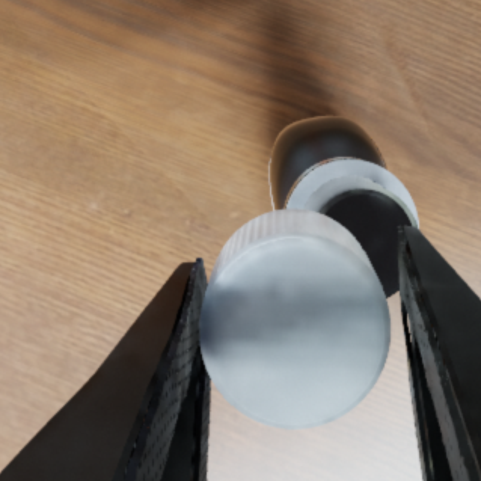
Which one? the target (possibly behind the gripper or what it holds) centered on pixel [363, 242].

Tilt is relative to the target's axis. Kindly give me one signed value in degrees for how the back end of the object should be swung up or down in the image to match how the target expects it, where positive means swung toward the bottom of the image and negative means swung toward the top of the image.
-5°

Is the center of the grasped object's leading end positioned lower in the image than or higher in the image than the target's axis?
Lower
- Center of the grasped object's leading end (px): (292, 291)
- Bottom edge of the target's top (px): (364, 304)
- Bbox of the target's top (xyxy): [304, 184, 420, 303]
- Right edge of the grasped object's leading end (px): (374, 290)
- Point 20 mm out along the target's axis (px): (385, 270)
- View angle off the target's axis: 15°

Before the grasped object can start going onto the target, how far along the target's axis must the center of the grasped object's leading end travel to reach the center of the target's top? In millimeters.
Hard to tell when looking along the axis: about 1 to 13 mm. A look from the side would help.
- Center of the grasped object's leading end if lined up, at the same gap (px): (366, 246)
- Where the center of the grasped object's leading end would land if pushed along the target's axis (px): (291, 286)
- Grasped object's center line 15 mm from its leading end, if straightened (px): (295, 321)
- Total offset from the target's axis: 15.7 mm
